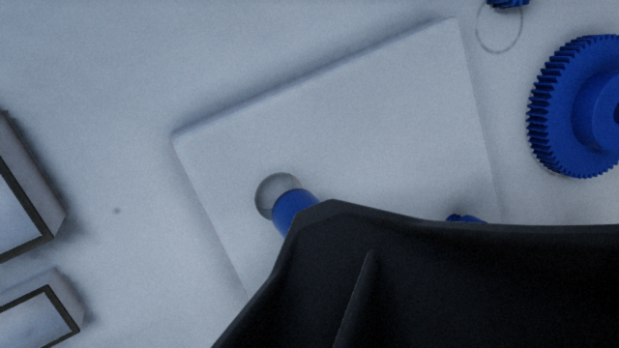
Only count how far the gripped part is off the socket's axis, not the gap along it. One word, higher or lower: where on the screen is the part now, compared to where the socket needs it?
lower

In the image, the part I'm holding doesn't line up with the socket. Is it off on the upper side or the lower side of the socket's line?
lower

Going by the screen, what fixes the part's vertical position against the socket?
Bring it higher

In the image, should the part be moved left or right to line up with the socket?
Left

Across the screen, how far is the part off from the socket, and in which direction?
2.5 mm to the right
